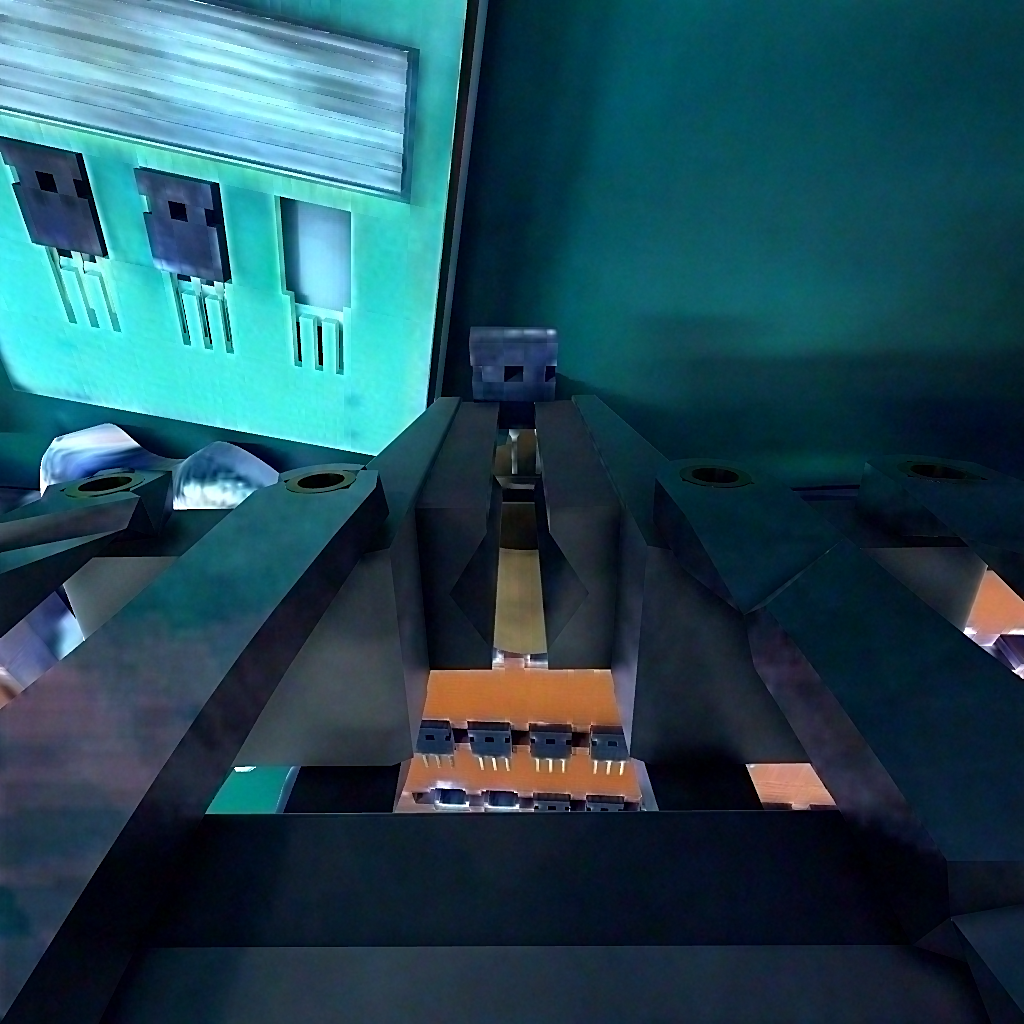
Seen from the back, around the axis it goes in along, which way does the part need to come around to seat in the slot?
Clockwise

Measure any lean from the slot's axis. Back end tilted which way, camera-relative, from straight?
Toward the camera.

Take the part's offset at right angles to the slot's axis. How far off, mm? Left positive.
2.9 mm

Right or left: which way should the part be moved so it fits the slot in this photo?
right

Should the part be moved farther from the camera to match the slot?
No

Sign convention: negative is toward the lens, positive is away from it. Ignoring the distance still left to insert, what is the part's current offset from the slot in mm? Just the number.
3.0

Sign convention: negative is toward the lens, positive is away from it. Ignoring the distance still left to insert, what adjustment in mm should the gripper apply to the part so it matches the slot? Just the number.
-3.0
